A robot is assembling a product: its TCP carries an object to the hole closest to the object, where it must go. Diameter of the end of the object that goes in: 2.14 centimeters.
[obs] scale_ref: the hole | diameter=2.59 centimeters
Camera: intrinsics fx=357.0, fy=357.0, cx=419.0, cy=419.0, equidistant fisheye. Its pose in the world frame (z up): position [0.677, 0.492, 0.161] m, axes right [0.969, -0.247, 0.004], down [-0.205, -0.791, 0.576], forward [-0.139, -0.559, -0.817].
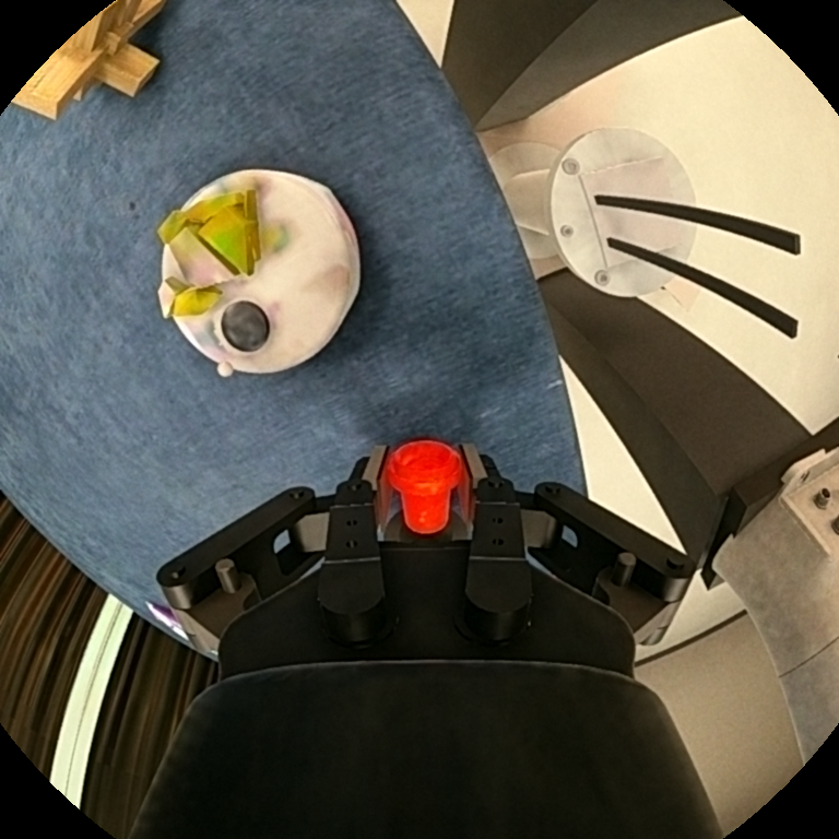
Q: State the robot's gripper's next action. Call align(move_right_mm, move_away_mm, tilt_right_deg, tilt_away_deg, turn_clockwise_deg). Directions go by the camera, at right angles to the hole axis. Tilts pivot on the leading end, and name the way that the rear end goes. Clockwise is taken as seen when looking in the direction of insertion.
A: align(-0.6, -0.4, 0, -11, 0)
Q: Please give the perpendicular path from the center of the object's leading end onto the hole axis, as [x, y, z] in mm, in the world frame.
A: [-0.5, 0.1, 0.4]
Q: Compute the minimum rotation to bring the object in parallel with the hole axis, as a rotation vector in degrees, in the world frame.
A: [11, -2, 0]
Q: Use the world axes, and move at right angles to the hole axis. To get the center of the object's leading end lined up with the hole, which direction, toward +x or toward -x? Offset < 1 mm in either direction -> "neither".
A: neither
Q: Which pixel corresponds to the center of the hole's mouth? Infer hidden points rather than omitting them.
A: [425, 534]
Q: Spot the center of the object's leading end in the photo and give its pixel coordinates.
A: [426, 521]
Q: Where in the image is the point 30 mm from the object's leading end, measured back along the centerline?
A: [424, 466]
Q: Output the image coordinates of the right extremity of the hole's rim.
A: [452, 532]
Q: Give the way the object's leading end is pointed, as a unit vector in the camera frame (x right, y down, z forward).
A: [0.04, 0.91, 0.41]
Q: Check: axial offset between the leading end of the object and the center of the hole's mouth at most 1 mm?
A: no
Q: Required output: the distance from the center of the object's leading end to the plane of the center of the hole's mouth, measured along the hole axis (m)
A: 0.0094 m
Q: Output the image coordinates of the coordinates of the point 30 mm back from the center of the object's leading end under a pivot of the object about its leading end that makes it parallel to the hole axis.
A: [425, 474]
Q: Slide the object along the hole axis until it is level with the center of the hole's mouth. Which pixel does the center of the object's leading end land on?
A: [427, 533]
